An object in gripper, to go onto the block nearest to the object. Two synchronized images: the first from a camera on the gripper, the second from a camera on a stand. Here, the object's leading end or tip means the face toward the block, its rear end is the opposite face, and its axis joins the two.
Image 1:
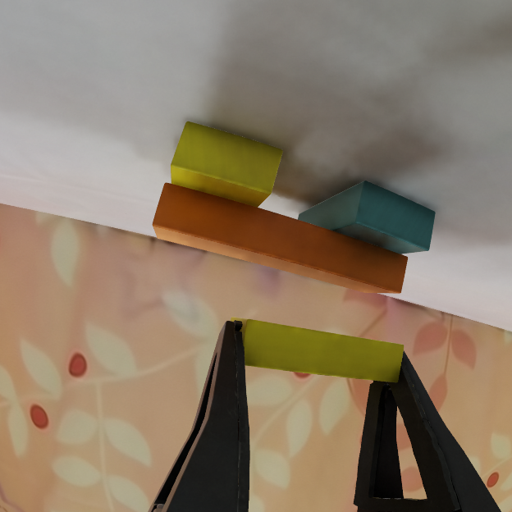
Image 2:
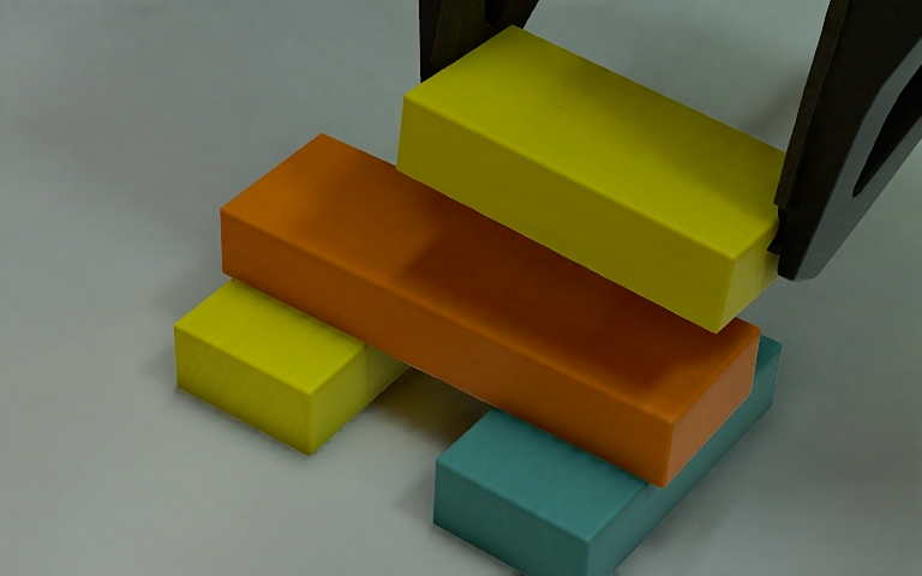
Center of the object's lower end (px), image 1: (316, 330)
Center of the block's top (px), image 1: (276, 264)
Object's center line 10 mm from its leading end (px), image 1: (312, 357)
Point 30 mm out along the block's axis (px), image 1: (257, 346)
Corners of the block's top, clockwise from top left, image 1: (152, 225), (401, 293), (364, 292), (157, 238)
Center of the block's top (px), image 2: (483, 265)
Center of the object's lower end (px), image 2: (601, 208)
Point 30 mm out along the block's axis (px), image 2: (492, 115)
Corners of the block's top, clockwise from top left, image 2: (217, 209), (323, 130), (763, 325), (670, 424)
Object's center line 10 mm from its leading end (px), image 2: (611, 156)
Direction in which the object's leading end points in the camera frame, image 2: [-0.11, 0.78, 0.61]
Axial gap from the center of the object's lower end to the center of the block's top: 19.9 mm
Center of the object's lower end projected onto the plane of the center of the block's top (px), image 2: (591, 307)
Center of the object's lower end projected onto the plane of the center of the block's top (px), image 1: (328, 277)

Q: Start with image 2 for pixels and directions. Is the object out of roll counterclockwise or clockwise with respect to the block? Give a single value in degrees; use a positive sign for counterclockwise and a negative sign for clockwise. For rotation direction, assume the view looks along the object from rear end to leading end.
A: -1.3

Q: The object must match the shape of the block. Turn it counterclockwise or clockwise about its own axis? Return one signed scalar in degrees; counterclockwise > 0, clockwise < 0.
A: 1.3

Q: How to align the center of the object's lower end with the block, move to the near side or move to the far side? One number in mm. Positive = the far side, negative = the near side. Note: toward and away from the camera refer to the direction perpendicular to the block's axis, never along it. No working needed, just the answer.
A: 8.6

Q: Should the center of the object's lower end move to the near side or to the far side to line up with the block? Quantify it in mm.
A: Far side, 8.6 mm

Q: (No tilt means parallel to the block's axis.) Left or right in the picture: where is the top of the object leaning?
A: Right

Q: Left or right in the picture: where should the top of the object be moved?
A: Left

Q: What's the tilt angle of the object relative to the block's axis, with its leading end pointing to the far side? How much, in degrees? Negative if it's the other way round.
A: -1.1

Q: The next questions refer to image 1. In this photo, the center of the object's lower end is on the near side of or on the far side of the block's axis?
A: Far side

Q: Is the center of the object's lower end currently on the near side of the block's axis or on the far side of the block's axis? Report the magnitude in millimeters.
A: Far side, 4.5 mm
